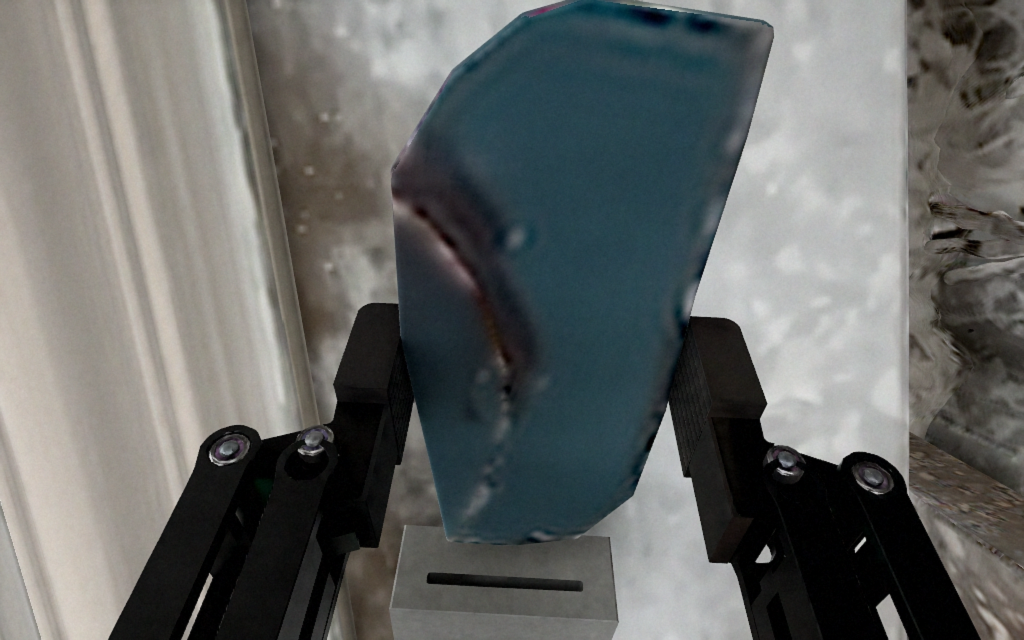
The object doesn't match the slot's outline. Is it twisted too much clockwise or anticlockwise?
anticlockwise
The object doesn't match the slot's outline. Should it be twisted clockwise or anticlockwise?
clockwise
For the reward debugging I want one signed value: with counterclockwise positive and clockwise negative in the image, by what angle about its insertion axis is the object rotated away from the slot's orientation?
7.2°
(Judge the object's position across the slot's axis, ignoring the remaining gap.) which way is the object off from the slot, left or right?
right
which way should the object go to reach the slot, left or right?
left
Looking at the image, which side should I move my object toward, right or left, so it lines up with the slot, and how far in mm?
Left, 4.5 mm
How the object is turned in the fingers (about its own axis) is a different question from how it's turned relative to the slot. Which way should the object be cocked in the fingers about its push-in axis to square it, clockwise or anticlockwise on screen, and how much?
clockwise, 7.4°
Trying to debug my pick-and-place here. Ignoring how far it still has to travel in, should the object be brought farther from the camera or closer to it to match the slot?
Farther
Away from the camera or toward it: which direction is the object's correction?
Away from the camera.
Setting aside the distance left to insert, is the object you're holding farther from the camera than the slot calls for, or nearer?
Nearer
